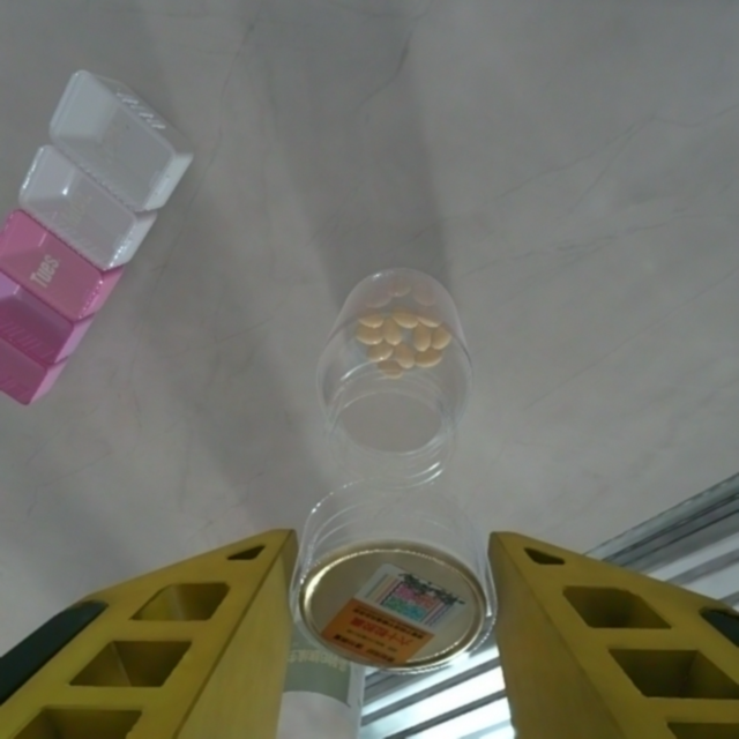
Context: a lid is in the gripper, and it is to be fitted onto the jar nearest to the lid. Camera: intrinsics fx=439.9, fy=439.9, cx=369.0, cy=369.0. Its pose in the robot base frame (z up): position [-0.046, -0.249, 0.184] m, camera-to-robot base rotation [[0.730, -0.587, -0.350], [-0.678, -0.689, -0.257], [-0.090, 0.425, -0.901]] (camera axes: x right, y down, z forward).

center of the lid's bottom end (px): (392, 548)
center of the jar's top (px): (388, 444)
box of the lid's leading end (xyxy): [303, 476, 484, 608]
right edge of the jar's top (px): (455, 450)
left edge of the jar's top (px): (322, 439)
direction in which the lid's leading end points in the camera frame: [0.06, -0.43, 0.90]
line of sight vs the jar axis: 35°
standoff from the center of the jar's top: 22.7 mm
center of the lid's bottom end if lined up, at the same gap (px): (382, 508)
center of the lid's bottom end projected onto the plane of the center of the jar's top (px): (396, 479)
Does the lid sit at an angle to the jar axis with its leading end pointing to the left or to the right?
left
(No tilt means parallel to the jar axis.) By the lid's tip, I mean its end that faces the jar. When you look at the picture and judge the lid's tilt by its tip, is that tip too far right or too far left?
The tip is too far left.
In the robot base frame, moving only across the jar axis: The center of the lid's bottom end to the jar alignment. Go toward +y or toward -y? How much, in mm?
+y, 9.5 mm
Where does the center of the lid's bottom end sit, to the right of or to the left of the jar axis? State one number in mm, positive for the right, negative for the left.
2.7
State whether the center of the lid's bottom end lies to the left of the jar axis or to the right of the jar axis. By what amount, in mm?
right, 2.7 mm
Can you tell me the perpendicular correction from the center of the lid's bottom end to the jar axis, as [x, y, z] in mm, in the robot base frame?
[5.8, 9.5, 0.0]
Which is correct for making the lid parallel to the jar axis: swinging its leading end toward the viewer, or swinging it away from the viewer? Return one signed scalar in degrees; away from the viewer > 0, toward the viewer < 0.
0
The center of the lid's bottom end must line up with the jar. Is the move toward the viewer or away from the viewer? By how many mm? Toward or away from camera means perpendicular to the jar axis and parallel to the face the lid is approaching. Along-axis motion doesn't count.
toward, 10.8 mm
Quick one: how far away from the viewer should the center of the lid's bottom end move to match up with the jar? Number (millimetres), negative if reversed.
-10.8
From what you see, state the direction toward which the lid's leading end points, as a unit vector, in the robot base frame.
[-0.02, 0.02, -1.00]
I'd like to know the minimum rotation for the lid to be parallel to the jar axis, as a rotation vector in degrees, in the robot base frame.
[-1, -1, 0]
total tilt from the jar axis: 2°
